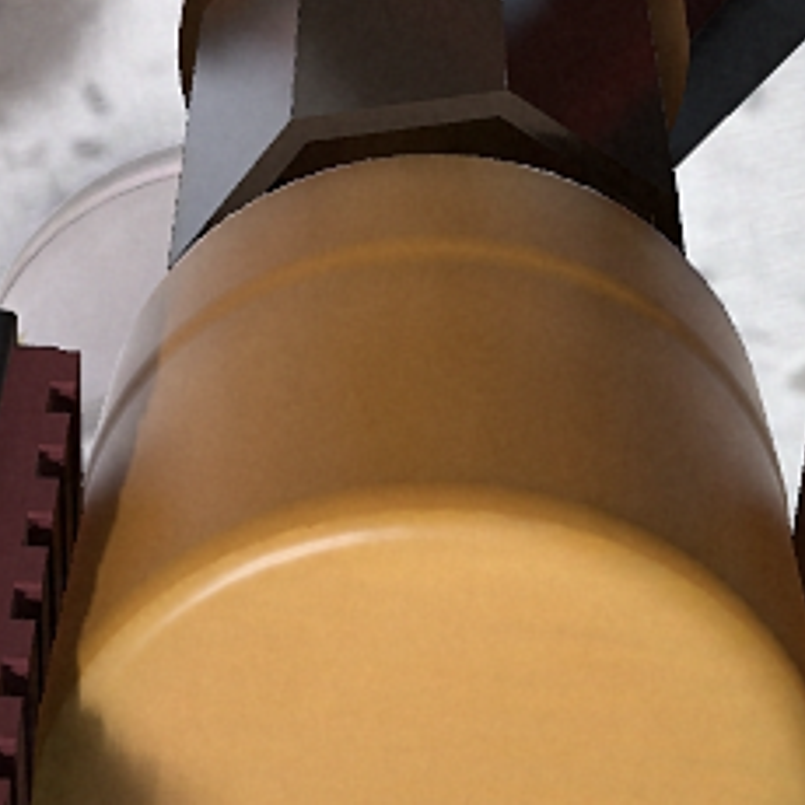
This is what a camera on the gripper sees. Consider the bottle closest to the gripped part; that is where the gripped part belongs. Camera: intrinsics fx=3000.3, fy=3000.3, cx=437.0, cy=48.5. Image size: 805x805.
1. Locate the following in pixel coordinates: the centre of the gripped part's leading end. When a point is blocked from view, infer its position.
(433, 446)
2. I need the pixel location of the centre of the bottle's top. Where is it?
(436, 328)
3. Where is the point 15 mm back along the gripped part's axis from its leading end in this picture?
(433, 618)
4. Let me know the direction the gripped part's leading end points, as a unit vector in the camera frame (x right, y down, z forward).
[0.00, -0.40, 0.92]
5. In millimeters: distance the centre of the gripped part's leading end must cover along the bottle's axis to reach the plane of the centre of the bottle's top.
6.9 mm
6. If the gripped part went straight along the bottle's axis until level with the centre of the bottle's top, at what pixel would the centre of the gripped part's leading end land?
(432, 369)
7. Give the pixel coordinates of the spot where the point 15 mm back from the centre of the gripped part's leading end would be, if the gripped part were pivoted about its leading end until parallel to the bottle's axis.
(435, 638)
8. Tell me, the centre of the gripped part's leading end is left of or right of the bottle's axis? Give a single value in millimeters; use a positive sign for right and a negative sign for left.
-0.2
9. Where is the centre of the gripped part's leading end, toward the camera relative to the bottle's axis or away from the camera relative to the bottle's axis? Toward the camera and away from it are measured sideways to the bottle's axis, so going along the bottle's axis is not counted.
away
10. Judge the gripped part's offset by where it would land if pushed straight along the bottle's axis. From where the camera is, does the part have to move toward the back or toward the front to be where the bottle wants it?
front
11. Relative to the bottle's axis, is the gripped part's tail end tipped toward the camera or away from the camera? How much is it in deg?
4° toward
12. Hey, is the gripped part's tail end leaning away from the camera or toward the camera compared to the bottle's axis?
toward
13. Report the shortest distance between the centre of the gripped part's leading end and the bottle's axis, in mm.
2.5
